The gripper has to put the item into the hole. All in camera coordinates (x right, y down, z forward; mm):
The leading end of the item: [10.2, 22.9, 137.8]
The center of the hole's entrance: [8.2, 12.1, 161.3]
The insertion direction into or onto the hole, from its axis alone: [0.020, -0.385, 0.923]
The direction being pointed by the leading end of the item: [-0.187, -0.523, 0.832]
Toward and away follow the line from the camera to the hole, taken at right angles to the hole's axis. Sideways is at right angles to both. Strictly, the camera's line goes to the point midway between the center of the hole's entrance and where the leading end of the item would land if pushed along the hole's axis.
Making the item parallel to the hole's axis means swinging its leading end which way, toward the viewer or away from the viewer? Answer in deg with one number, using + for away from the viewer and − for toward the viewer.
+11

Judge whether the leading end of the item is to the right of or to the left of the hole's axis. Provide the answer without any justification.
Right

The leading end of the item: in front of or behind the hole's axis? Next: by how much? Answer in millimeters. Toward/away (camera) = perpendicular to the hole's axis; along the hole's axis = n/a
Behind, 1 mm

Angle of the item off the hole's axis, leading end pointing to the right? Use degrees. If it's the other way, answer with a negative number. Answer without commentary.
-11
